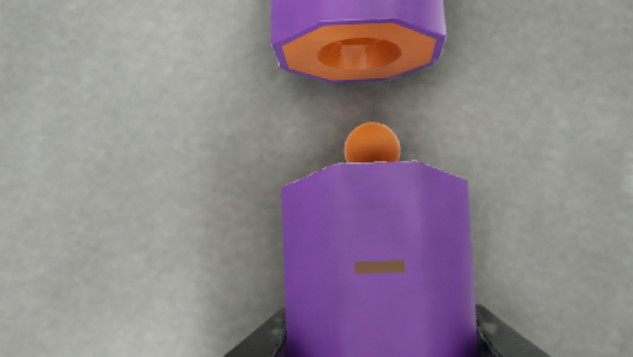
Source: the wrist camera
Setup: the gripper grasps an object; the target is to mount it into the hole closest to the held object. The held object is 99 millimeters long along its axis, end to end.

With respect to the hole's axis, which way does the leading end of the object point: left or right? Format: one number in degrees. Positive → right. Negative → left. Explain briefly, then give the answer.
Leading end at (371, 125)
30 mm back along its center line: (378, 272)
If it were straight, that would be at (378, 277)
The difference has a component of 0.6 px left
At about 5.31 px/mm, that's 0.6 / 5.31 = 0.1 mm
Its back end leans asin(0.1 / 30) = 0° that way
Answer: 0

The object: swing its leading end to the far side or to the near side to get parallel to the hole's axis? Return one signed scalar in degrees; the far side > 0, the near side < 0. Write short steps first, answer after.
If it were straight, the object would be seen about 75° from end-on
It's seen about 64° from end-on
Its back end leans 75 - 64 = 11° to the near side, so its leading end points to the far side
Answer: -11

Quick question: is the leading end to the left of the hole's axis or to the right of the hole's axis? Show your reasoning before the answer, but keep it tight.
Leading end at (371, 125), hole at (359, 54)
Gap along the axis ≈ 15.2 mm
Pushed straight in, it lands at (367, 52)
Its miss has a component of 8.1 px right
Scale that way ≈ 4.93 px/mm
Offset = 8.1 / 4.93 = 1.6 mm
Answer: Right
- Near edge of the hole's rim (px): (358, 38)
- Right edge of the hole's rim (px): (400, 52)
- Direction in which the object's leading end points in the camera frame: [-0.04, -0.94, 0.34]
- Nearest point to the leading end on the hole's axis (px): (362, 126)
